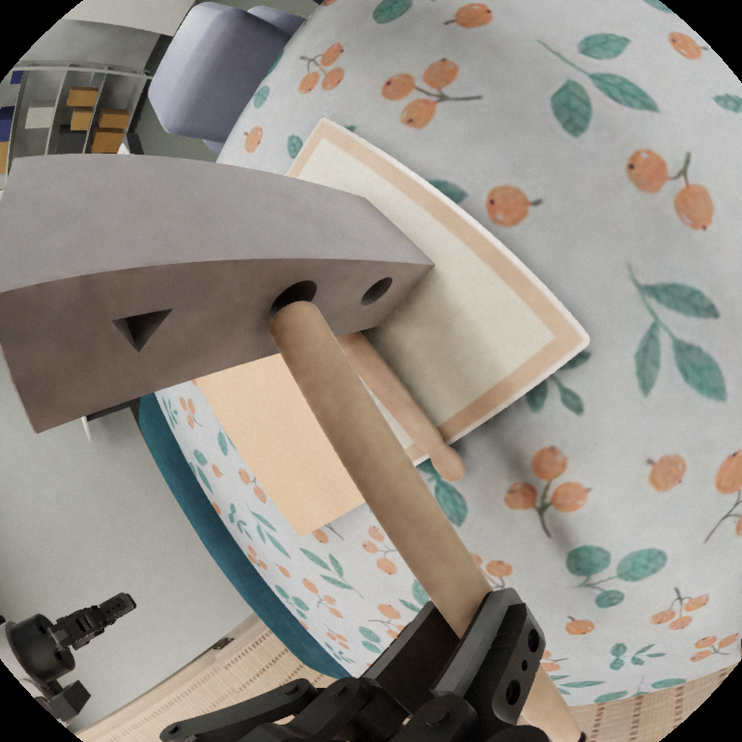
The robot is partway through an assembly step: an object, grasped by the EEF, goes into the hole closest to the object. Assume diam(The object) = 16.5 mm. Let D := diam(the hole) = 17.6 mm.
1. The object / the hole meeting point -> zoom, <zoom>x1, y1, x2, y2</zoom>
<zoom>180, 170, 490, 480</zoom>
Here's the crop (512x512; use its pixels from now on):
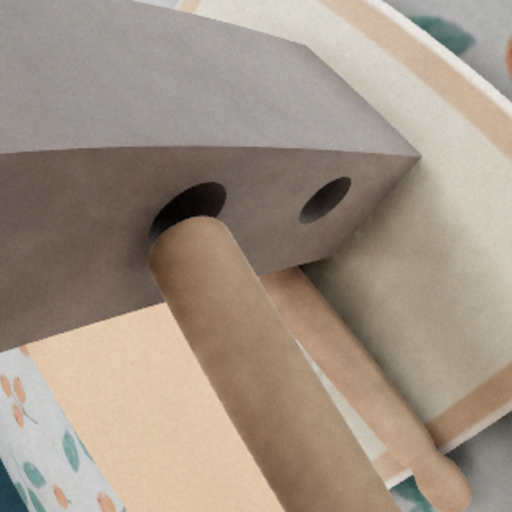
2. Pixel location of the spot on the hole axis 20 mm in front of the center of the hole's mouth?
(249, 294)
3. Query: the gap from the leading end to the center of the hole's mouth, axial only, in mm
1.7
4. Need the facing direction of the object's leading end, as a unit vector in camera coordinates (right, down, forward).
[-0.52, -0.83, 0.21]
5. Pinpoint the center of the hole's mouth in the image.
(188, 216)
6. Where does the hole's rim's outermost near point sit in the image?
(174, 197)
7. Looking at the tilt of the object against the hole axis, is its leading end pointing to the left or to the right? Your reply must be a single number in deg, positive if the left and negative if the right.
-7
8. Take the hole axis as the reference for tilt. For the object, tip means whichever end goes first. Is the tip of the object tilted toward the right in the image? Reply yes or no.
yes
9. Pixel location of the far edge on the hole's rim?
(200, 233)
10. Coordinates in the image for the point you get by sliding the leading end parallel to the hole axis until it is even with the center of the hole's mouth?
(174, 226)
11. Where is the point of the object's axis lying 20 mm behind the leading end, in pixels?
(228, 320)
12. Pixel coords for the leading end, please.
(179, 233)
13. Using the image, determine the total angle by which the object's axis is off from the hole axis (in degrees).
7
